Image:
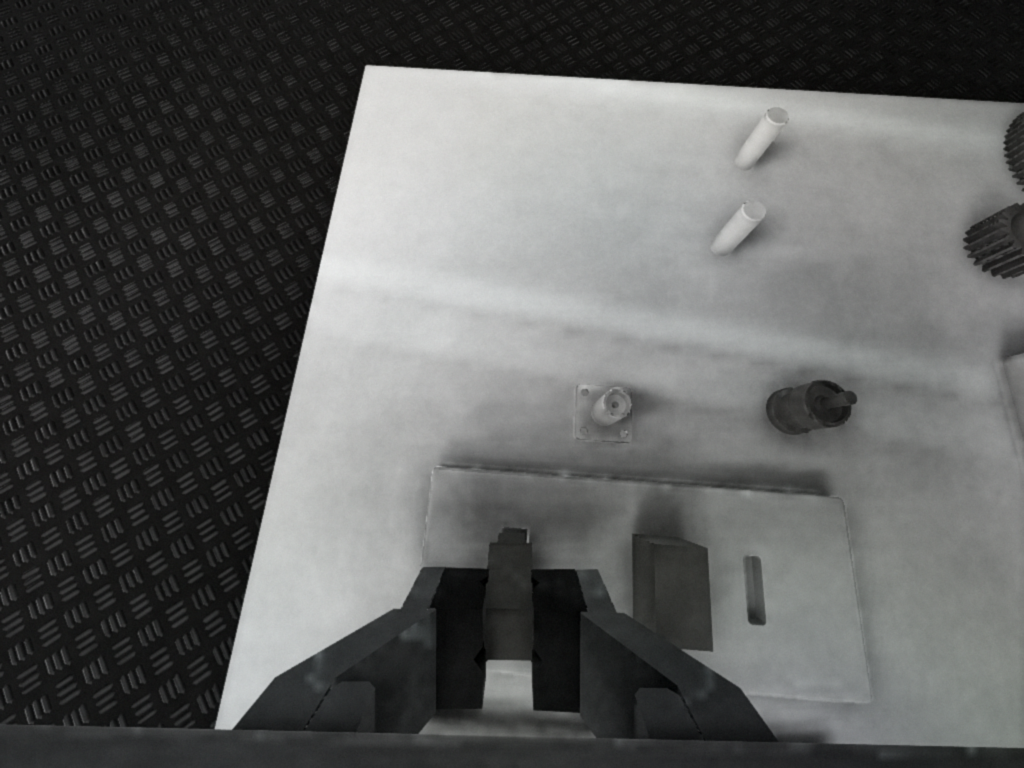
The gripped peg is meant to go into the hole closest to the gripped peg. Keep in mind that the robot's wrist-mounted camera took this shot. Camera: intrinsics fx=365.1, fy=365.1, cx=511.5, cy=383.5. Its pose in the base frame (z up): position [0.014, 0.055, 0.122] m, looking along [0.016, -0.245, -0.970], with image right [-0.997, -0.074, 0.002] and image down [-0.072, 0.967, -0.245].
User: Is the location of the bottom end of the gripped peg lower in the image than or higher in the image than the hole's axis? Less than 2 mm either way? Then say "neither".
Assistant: neither
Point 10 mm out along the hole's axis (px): (513, 576)
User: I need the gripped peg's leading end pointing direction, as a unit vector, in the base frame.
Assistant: [-0.01, -0.23, -0.97]
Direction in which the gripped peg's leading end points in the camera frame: [0.02, 0.02, 1.00]
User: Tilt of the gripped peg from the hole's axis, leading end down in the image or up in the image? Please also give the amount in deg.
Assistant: 13.2° up
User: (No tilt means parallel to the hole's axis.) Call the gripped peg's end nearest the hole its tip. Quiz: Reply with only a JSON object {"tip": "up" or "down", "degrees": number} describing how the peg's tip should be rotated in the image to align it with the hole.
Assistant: {"tip": "down", "degrees": 13.2}
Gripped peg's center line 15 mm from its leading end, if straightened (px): (512, 585)
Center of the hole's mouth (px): (513, 566)
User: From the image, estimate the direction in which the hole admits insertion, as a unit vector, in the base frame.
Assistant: [0.00, 0.00, -1.00]
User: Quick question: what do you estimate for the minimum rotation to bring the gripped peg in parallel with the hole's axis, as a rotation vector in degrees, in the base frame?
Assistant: [13, -1, 0]
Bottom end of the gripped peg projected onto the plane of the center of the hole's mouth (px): (511, 565)
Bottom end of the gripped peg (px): (511, 568)
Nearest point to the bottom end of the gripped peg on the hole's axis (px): (513, 569)
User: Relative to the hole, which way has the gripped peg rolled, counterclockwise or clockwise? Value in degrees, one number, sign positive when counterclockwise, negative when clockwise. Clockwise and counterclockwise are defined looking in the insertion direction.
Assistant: 4.3
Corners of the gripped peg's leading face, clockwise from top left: (498, 532), (524, 532), (525, 604), (499, 604)
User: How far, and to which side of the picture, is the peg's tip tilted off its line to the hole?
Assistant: 1.5° to the right
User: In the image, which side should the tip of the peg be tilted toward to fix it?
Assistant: Left
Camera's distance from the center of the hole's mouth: 11.0 cm
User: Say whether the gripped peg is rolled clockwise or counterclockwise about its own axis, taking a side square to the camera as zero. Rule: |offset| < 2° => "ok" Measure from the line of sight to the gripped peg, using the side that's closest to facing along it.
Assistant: Counterclockwise
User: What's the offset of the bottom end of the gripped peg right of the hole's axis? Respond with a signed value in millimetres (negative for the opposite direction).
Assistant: -0.4
